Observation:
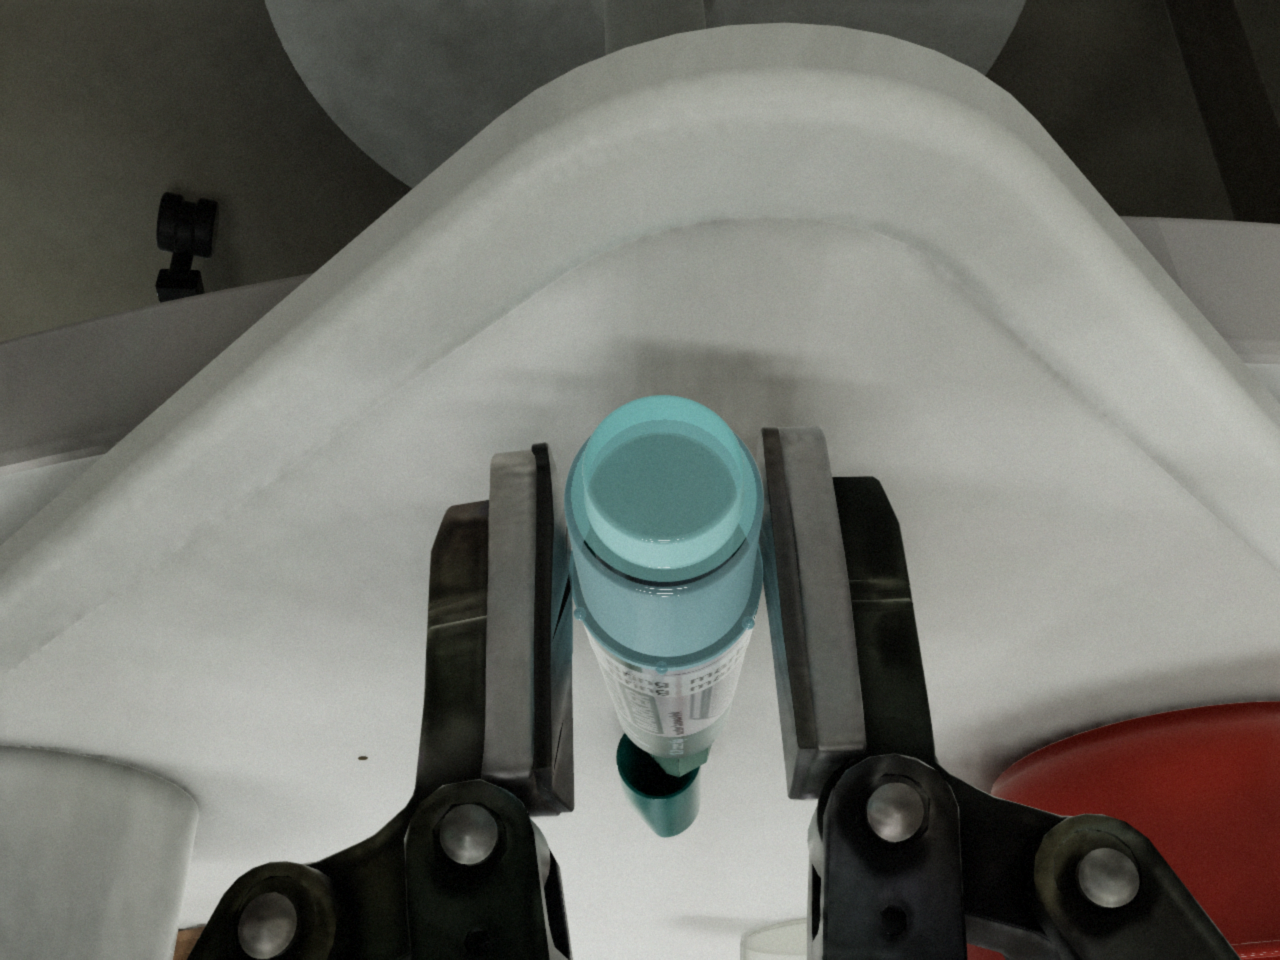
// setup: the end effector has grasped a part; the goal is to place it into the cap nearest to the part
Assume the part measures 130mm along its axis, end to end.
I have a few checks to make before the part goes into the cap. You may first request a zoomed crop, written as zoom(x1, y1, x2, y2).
zoom(420, 550, 810, 940)
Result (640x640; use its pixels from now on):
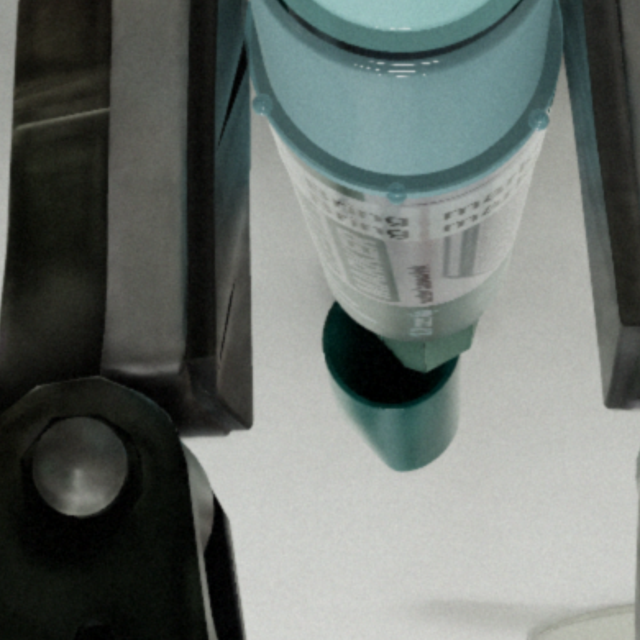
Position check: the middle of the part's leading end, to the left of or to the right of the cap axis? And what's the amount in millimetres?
right, 3.5 mm
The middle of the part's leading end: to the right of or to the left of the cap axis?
right
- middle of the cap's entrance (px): [392, 338]
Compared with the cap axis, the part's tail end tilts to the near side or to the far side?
near side
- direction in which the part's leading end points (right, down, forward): [0.04, 0.39, 0.92]
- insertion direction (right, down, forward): [0.04, 0.53, 0.85]
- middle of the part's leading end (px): [418, 305]
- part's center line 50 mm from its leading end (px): [413, 201]
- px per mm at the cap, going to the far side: 7.6
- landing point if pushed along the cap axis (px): [420, 360]
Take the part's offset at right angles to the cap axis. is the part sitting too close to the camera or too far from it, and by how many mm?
too close to the camera, 3.1 mm
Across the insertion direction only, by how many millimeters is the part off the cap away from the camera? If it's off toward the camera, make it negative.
-3.1 mm
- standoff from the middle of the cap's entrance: 20.3 mm
